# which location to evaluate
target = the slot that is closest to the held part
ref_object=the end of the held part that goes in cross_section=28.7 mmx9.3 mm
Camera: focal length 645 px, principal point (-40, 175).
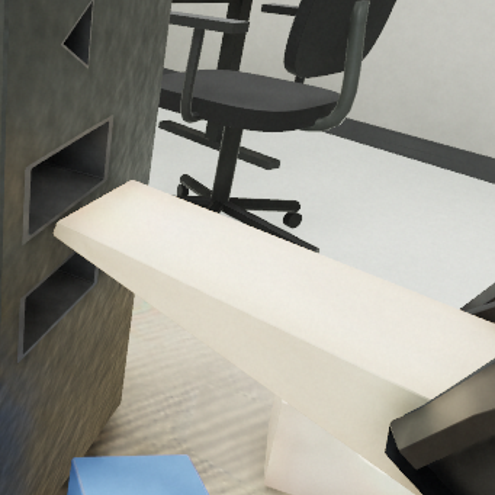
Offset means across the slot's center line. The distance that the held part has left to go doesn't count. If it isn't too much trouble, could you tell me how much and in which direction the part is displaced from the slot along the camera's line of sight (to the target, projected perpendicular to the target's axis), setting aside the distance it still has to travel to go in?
3.4 mm away from the camera
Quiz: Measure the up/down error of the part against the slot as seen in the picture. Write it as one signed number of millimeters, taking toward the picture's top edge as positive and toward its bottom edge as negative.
-4.9 mm
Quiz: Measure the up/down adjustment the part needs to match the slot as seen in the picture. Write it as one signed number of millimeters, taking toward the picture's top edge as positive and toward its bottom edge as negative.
+4.9 mm
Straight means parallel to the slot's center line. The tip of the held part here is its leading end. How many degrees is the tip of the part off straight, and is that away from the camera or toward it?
3°, away from the camera
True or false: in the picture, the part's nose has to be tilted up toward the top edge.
False
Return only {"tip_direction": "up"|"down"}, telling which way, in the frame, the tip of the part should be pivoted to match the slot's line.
{"tip_direction": "down"}
